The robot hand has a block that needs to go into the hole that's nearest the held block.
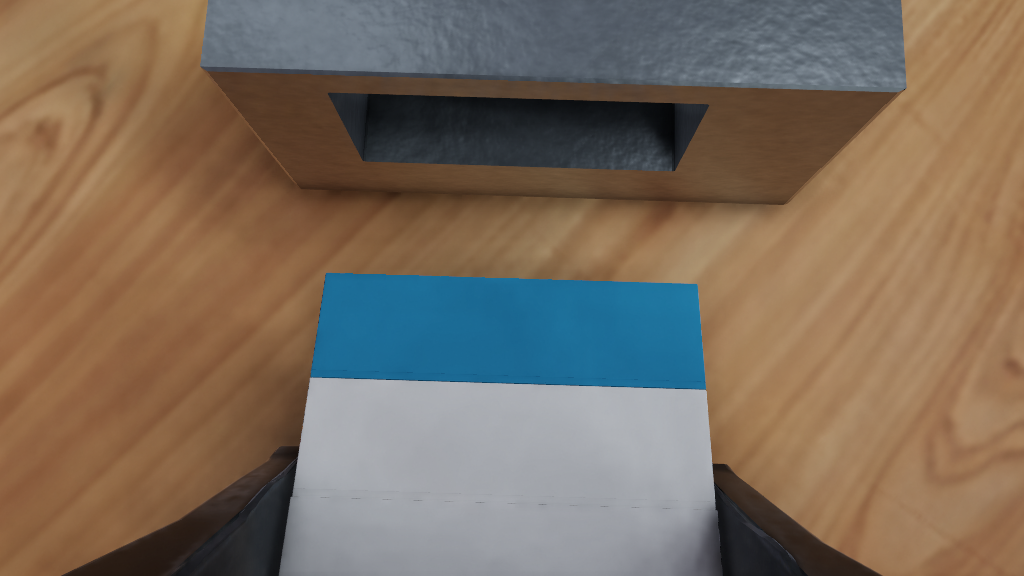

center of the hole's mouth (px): (518, 135)
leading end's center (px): (510, 318)
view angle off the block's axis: 65 degrees
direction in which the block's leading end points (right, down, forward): [0.03, -0.89, 0.46]

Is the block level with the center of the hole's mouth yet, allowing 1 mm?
no
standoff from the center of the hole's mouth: 34.6 mm
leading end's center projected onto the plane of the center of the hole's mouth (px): (517, 144)
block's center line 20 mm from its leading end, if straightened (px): (506, 426)

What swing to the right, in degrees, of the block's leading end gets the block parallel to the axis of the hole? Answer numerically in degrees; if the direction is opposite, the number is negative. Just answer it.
0

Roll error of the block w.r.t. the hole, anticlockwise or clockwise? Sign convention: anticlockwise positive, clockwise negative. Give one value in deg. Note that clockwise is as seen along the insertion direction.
0

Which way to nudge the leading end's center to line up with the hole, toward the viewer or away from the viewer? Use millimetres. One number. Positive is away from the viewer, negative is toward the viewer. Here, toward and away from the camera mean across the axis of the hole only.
-4.2

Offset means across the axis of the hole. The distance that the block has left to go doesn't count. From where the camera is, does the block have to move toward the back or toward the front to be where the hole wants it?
front

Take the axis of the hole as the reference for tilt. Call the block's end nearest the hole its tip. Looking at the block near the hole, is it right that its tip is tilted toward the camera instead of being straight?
No

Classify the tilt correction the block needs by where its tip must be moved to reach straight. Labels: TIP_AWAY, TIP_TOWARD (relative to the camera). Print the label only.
TIP_TOWARD
